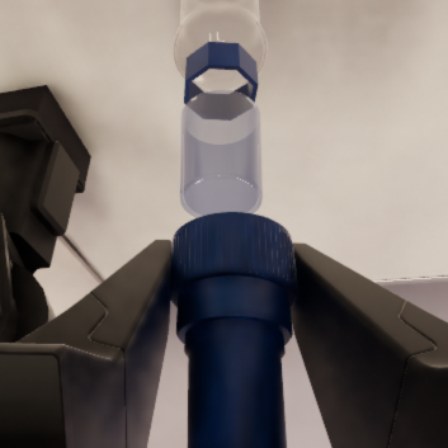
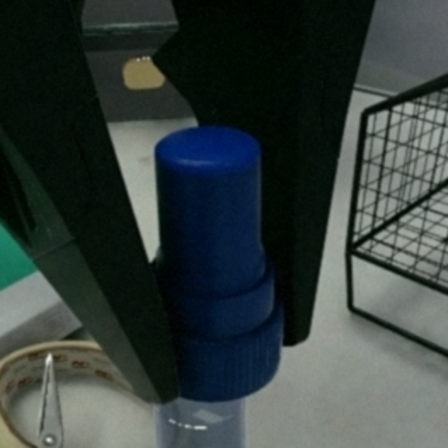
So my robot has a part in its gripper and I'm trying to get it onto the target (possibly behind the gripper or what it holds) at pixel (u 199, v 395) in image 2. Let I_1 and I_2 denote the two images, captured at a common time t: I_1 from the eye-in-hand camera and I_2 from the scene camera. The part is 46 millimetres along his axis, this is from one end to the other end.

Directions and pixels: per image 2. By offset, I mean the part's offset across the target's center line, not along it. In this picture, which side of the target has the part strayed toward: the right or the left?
It has strayed toward the right.
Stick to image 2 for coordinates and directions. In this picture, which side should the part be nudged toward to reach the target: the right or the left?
It should be nudged toward the left.
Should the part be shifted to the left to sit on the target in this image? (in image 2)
Yes
